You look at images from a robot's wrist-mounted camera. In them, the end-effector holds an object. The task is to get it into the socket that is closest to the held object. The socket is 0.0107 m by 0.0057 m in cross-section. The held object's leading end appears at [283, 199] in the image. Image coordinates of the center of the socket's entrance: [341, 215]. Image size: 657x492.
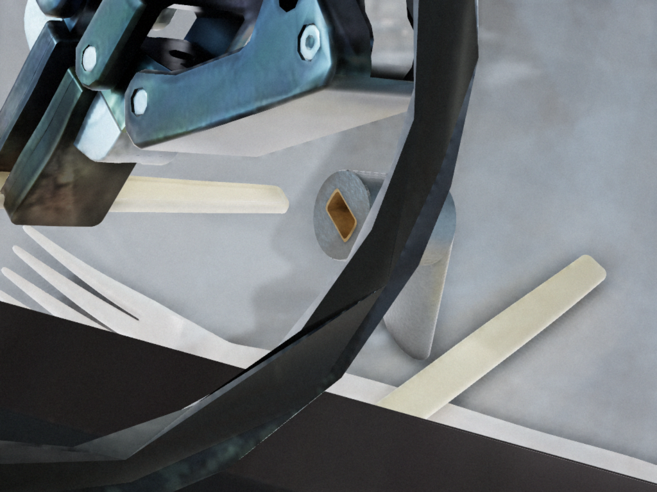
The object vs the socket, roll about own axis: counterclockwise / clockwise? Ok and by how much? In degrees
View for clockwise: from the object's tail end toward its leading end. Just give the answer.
0°

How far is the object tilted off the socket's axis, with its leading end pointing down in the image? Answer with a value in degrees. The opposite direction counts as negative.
-1

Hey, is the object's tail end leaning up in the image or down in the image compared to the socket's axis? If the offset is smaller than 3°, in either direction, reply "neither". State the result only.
neither

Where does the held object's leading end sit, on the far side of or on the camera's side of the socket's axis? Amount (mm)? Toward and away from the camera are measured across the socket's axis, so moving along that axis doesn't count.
far side, 3.2 mm

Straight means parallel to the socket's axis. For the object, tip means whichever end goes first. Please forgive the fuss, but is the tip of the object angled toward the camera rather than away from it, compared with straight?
No

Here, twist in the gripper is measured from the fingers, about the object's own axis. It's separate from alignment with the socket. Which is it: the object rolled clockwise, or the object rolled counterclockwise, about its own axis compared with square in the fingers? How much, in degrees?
0°
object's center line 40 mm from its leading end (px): [137, 191]
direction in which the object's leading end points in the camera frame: [0.76, 0.03, 0.65]
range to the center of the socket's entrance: 43.2 cm
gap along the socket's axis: 14.4 mm
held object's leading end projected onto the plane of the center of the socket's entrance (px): [333, 203]
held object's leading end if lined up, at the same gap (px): [291, 211]
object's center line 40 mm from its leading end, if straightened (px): [134, 188]
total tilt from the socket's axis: 2°
